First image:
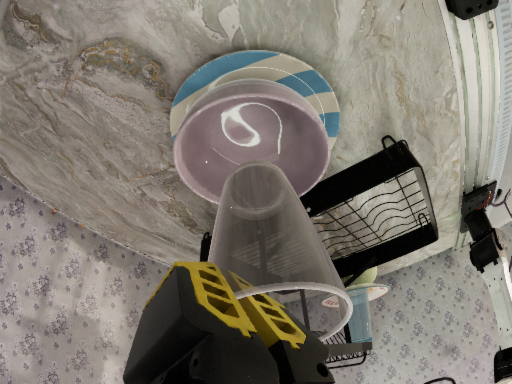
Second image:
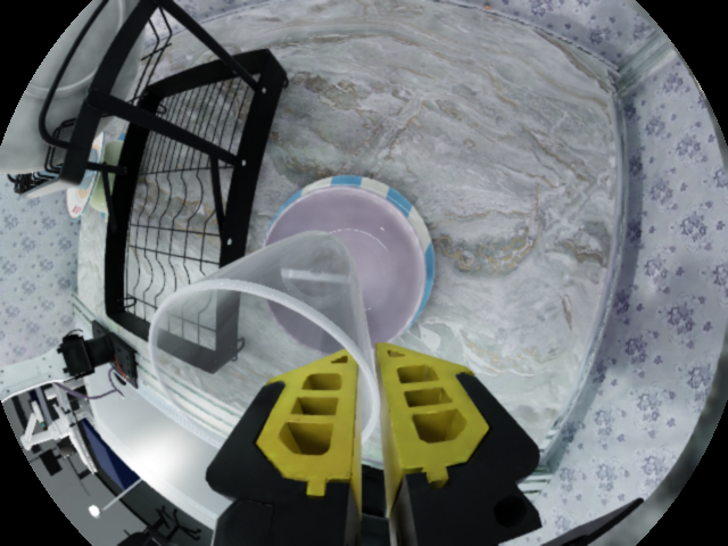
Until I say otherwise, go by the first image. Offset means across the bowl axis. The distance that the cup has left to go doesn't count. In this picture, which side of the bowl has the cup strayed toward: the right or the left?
It has strayed toward the right.
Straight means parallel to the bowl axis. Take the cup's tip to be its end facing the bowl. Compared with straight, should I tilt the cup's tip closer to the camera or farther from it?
Closer to the camera.
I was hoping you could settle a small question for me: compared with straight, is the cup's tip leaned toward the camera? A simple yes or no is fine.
No
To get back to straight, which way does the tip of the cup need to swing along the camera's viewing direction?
Toward the camera
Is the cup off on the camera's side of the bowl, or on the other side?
the other side
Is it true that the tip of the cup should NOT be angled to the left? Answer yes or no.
yes
